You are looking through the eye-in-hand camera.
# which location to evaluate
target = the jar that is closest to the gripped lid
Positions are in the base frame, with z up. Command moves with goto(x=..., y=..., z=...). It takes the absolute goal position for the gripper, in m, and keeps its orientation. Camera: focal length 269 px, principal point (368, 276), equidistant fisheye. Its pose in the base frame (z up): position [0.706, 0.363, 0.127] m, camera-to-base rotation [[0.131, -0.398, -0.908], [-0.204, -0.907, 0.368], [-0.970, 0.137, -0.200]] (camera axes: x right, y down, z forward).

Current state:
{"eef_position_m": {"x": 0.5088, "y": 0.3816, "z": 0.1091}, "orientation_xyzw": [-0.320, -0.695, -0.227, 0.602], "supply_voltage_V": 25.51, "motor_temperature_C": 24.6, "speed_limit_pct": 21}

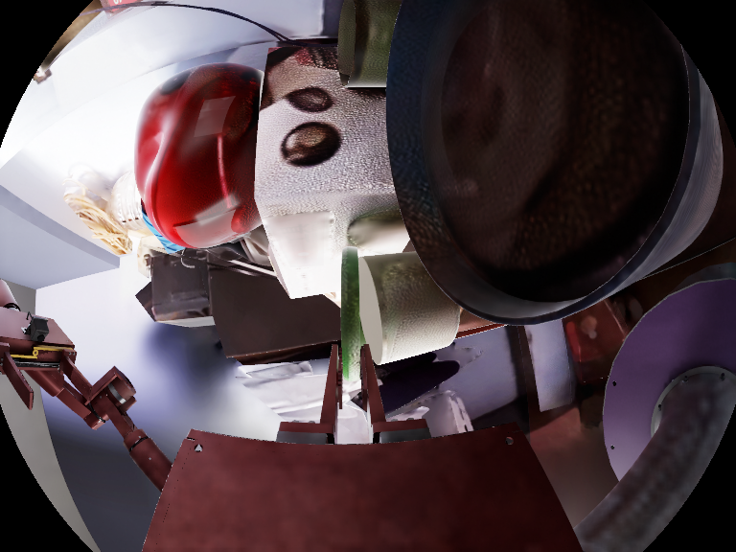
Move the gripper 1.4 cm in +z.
goto(x=0.5088, y=0.3816, z=0.1231)
